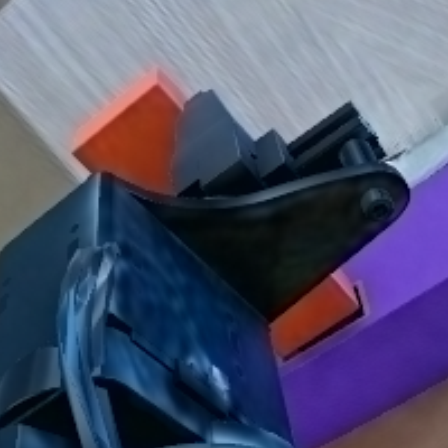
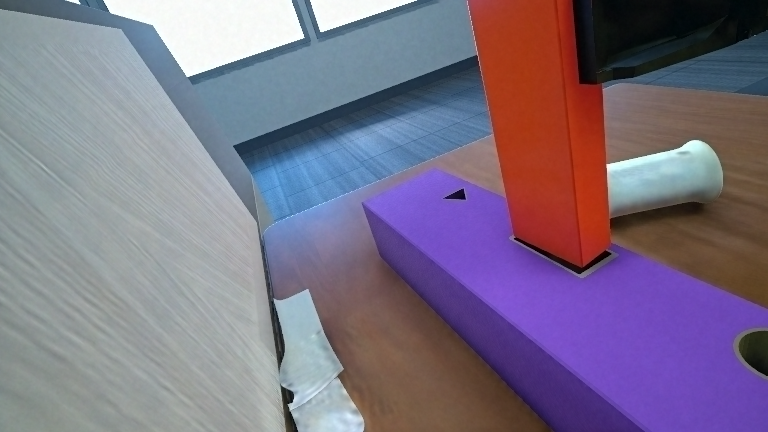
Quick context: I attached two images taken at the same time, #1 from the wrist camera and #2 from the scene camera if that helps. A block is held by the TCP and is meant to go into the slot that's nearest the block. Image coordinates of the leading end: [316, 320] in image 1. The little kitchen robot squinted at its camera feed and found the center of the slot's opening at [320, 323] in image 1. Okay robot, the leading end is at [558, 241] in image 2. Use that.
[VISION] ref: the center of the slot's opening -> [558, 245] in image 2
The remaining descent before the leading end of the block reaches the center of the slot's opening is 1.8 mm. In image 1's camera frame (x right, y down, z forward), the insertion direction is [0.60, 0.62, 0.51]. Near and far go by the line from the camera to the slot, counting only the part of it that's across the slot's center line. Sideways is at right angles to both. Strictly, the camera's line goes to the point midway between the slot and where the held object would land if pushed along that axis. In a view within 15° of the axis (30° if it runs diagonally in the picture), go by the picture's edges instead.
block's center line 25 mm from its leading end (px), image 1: [265, 267]
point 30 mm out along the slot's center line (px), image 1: [259, 262]
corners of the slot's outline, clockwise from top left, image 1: [278, 331], [356, 283], [365, 315], [283, 363]
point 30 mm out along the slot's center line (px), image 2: [551, 164]
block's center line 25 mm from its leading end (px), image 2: [550, 176]
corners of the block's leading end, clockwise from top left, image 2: [513, 236], [539, 218], [611, 246], [582, 269]
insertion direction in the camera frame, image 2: [0.28, 0.84, 0.46]
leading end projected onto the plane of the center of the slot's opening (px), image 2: [559, 245]
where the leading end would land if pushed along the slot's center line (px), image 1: [320, 323]
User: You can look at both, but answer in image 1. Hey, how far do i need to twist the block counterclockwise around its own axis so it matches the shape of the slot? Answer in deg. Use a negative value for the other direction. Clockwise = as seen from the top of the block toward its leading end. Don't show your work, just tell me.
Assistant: -3
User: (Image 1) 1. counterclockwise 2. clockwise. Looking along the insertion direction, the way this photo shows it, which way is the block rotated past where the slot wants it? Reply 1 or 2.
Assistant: 1
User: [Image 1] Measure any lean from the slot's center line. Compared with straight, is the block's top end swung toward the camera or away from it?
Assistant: The top end is swung away from the camera.
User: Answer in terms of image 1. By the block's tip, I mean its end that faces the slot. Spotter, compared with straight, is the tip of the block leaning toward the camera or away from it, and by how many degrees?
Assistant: Toward the camera, 3°
